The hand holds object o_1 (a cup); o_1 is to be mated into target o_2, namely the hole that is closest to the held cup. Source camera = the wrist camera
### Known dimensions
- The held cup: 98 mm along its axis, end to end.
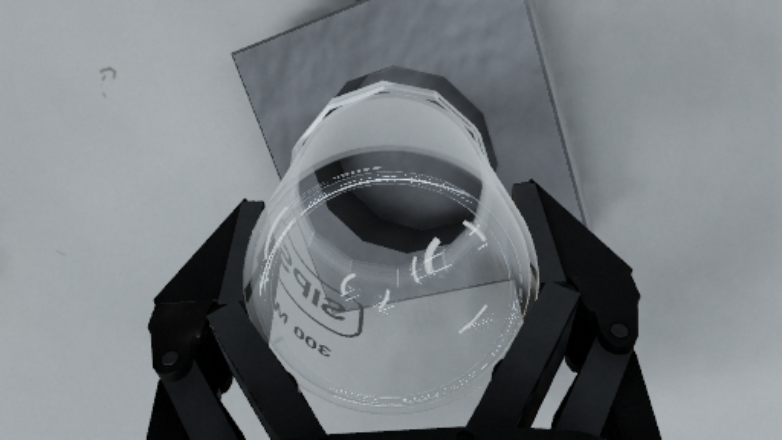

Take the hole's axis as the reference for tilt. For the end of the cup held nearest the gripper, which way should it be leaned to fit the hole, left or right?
left
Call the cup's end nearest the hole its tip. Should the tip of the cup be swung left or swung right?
It should be swung right.
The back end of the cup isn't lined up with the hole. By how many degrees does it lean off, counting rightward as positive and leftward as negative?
+16°
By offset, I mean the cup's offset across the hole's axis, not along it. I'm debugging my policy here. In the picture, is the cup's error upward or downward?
Downward
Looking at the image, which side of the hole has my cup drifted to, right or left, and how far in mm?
Left, 1.1 mm
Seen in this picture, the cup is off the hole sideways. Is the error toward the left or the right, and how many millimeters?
Toward the left, 1.1 mm
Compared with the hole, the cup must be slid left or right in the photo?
Right
